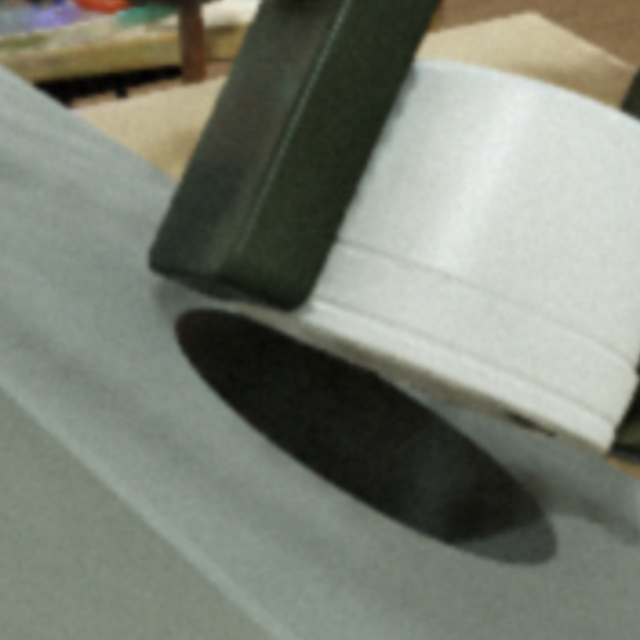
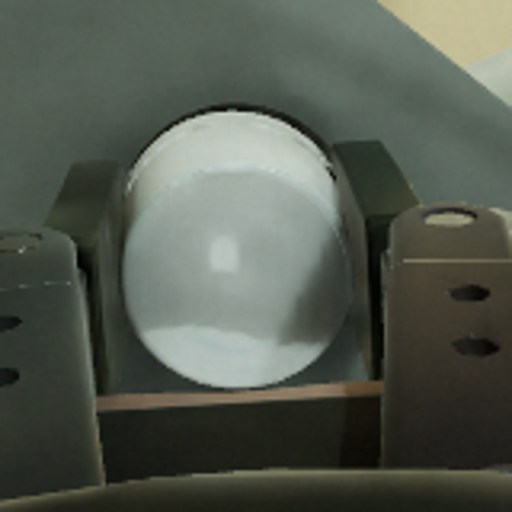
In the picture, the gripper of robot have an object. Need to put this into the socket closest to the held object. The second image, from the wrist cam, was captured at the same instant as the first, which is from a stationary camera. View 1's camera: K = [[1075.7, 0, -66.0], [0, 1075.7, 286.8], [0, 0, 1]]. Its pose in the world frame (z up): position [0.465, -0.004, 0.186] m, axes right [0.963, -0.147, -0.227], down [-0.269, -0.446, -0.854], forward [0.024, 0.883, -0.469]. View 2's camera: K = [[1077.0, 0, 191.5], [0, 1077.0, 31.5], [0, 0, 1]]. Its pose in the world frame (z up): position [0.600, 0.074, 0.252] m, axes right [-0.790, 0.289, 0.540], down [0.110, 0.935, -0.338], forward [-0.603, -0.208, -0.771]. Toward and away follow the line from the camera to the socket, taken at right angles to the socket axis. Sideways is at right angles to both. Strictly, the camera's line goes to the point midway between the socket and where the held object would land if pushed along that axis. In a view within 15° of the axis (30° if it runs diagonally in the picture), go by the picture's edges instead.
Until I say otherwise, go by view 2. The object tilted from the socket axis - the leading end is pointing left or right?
left
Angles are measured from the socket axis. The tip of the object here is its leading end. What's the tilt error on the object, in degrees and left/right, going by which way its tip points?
2° left
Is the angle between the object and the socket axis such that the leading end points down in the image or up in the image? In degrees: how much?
19° up
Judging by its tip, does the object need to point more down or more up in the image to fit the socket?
down
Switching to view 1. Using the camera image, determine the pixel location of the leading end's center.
(398, 373)
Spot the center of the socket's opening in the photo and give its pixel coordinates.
(358, 420)
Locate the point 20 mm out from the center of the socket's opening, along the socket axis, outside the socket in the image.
(491, 227)
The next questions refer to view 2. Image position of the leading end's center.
(232, 222)
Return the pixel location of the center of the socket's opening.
(236, 224)
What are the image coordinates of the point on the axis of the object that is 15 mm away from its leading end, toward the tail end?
(235, 256)
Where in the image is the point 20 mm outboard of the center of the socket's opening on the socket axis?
(234, 220)
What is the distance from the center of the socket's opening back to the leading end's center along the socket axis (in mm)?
6
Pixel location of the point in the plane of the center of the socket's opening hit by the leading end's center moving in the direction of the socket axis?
(233, 223)
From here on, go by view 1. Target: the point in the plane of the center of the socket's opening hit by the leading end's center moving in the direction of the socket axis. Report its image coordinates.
(363, 423)
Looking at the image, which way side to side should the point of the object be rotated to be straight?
Left
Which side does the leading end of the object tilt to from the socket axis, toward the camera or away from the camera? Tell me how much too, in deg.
16° toward
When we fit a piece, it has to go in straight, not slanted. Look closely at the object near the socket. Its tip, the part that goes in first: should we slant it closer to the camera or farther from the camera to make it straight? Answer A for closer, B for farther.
B
